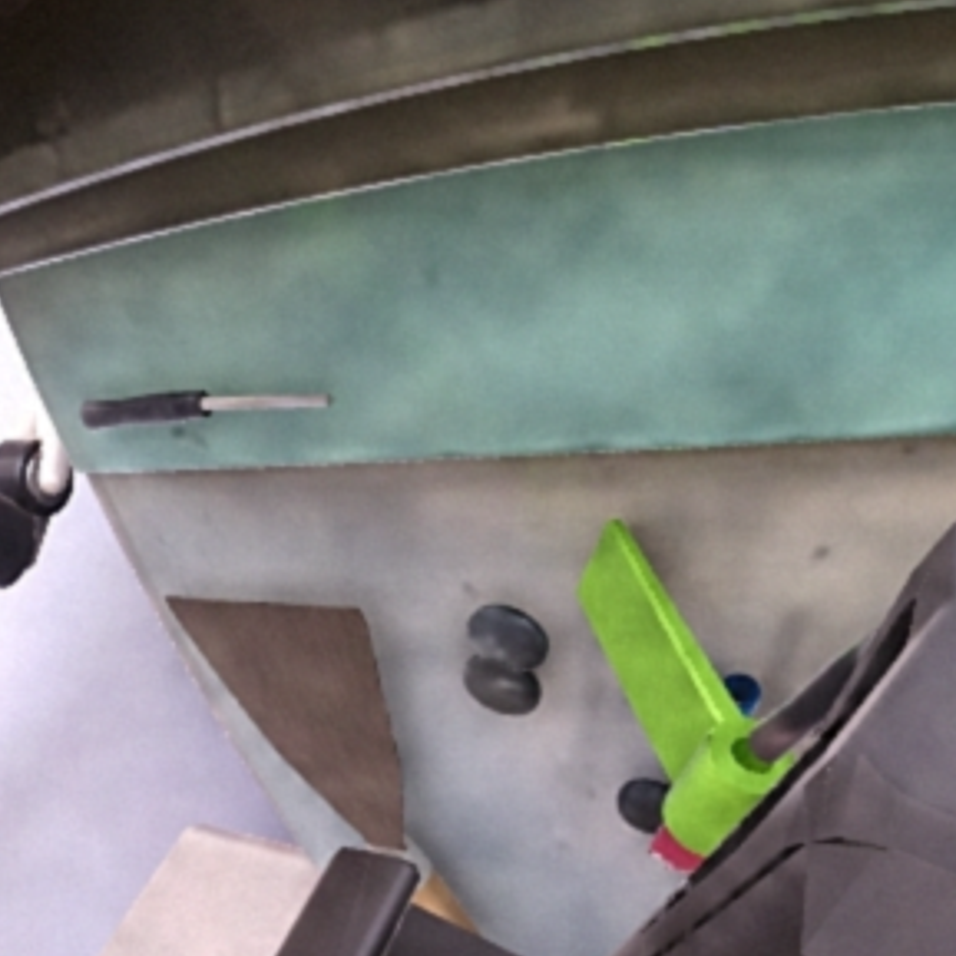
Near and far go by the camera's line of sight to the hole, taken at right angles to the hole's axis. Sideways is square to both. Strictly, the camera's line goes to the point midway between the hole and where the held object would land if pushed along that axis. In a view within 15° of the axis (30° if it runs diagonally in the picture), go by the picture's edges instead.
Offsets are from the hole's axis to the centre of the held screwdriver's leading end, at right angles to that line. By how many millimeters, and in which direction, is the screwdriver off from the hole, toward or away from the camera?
4.8 mm toward the camera
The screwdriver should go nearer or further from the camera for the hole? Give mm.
Further, 4.8 mm.
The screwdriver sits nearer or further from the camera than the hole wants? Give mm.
Nearer, 4.8 mm.
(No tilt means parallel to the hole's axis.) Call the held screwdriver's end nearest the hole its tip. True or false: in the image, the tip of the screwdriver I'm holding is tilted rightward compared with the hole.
False
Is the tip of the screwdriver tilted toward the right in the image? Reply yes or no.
no
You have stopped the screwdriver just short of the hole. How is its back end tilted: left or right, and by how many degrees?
Right, 12°
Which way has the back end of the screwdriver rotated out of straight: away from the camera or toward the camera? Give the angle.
Toward the camera, 3°
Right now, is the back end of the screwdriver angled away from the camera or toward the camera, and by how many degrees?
Toward the camera, 3 degrees
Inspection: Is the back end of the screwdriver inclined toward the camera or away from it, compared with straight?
The back end is inclined 3° toward the camera.
